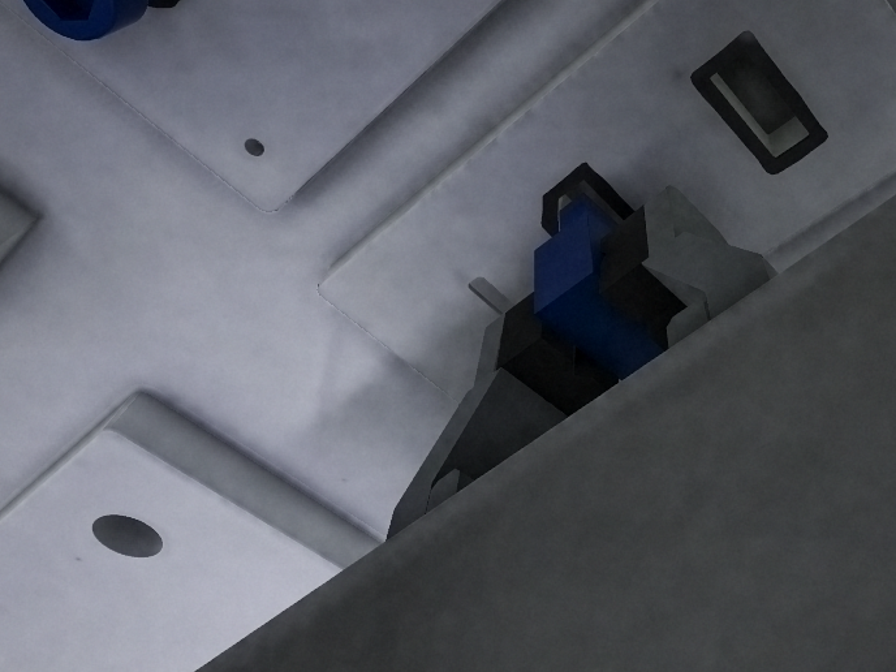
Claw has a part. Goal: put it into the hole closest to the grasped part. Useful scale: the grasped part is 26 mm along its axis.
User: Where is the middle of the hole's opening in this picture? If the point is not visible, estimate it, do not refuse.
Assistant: (597, 228)
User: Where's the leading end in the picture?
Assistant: (597, 231)
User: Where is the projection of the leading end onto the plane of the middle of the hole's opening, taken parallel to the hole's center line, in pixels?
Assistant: (598, 227)
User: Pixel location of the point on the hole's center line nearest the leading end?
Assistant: (596, 233)
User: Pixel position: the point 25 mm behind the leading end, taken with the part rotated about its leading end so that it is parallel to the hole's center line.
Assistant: (585, 317)
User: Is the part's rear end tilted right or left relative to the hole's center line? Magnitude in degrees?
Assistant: right, 9 deg
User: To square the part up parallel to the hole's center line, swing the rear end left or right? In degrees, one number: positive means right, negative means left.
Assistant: -9
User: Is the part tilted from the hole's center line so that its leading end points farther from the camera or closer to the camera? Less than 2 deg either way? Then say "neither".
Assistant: closer
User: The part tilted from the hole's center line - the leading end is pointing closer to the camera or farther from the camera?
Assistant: closer
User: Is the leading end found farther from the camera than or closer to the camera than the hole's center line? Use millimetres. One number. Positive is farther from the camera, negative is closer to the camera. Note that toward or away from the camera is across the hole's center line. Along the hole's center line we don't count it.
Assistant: 0
